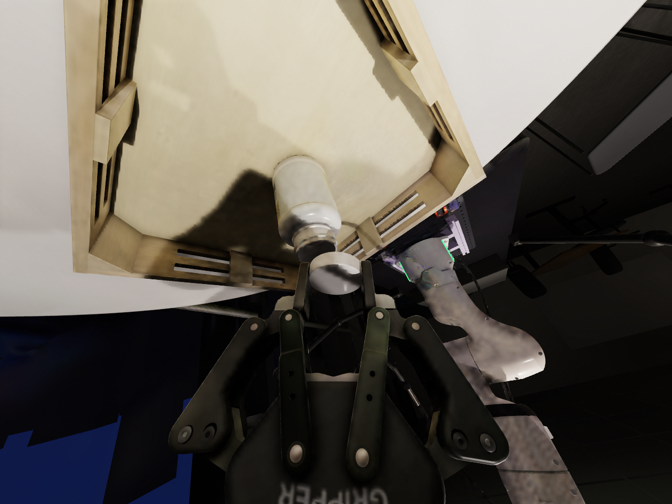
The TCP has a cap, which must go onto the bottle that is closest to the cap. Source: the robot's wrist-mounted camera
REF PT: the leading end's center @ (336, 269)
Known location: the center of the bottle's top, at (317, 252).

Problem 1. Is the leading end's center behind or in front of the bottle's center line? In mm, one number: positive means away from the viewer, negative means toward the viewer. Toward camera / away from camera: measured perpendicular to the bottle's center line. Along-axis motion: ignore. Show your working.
Leading end at (336, 269), bottle at (317, 252)
Gap along the axis ≈ 20.6 mm
Pushed straight on, it lands at (329, 247)
Its miss has a component of 1.9 px toward the viewer
Scale that way ≈ 0.65 px/mm
Offset = 1.9 / 0.65 = 2.9 mm
Answer: -2.9
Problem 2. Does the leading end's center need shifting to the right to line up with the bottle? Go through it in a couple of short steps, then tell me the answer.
Leading end at (336, 269), bottle at (317, 252)
Gap along the axis ≈ 20.6 mm
Pushed straight on, it lands at (329, 247)
Its miss has a component of 13.8 px to the right
Scale that way ≈ 1.21 px/mm
Offset = 13.8 / 1.21 = 11.4 mm
Answer: No
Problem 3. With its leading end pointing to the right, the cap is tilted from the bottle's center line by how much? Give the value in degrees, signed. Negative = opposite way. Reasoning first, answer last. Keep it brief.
Leading end at (336, 269)
10 mm back along its center line: (335, 280)
If it were straight, that would be at (339, 280)
The difference has a component of 3.3 px to the left
At about 1.35 px/mm, that's 3.3 / 1.35 = 2.4 mm
Its rear end leans asin(2.4 / 10) = 14° that way, so its leading end points to the right
Answer: 14
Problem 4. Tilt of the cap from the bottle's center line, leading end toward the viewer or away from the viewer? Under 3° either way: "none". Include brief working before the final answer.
If it were straight, the cap would be seen about 64° from end-on
It's seen about 53° from end-on
Its rear end leans 64 - 53 = 11° toward the viewer, so its leading end points away from the viewer
Answer: Away
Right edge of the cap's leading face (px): (362, 267)
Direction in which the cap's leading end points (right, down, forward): [0.02, -0.74, 0.67]
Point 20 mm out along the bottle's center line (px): (322, 273)
